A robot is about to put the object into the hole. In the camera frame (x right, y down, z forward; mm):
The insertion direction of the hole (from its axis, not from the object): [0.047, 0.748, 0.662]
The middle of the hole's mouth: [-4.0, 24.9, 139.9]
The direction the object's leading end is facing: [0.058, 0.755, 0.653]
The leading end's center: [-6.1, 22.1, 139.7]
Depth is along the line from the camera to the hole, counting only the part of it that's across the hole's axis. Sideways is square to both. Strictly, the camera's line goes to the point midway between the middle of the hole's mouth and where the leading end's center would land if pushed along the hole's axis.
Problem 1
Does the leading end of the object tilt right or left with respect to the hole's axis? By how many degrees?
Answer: Right, 1°

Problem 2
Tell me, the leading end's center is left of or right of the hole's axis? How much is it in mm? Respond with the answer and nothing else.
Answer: Left, 1.8 mm

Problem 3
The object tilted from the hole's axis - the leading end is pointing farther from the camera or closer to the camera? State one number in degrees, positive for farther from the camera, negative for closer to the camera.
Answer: -1

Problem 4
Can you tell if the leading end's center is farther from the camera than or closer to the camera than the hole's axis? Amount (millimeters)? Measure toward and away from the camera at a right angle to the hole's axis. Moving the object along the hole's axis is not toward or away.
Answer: Farther, 1.9 mm
